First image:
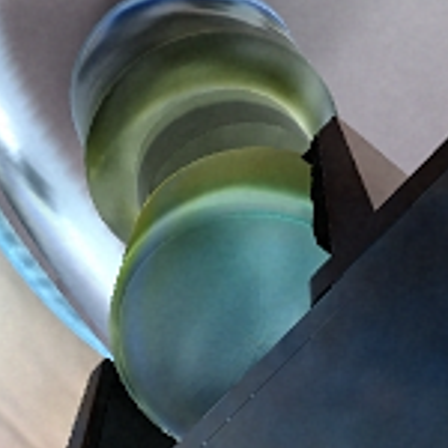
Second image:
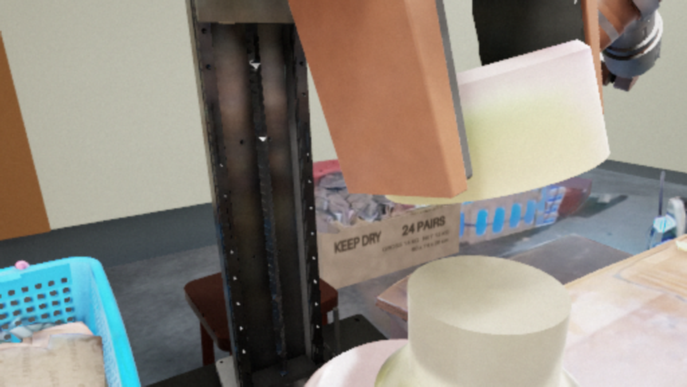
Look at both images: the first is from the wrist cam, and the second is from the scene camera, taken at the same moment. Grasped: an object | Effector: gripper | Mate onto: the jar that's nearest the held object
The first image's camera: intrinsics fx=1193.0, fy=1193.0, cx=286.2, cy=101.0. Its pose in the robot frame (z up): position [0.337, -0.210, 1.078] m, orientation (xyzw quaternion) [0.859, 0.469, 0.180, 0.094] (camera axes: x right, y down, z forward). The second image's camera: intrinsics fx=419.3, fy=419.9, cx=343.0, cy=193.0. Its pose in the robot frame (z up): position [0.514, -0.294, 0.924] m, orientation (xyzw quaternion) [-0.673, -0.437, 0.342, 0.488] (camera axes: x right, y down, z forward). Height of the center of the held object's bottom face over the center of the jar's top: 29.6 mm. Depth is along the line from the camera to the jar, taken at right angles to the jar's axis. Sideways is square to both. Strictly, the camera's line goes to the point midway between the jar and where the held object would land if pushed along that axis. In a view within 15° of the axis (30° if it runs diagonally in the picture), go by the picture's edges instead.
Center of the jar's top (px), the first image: (241, 214)
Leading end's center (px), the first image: (266, 277)
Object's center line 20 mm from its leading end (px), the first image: (260, 332)
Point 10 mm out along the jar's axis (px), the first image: (251, 236)
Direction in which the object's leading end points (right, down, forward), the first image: [0.02, -0.28, 0.96]
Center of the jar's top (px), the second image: (485, 288)
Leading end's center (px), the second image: (486, 170)
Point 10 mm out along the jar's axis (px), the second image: (488, 251)
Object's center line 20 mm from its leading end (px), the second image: (468, 84)
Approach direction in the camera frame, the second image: [0.03, 0.96, 0.29]
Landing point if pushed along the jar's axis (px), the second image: (478, 284)
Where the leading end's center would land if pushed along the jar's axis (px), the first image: (234, 206)
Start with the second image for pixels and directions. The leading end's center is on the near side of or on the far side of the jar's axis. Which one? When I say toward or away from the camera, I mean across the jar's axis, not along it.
Far side
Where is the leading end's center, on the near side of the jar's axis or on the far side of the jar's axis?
Far side
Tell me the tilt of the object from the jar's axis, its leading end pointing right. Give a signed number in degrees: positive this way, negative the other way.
14.6
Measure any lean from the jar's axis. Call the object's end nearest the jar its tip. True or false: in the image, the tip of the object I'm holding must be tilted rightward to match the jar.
False
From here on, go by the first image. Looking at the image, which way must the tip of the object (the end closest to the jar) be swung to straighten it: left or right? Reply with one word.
left
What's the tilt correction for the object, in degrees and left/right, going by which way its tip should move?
12.0° left
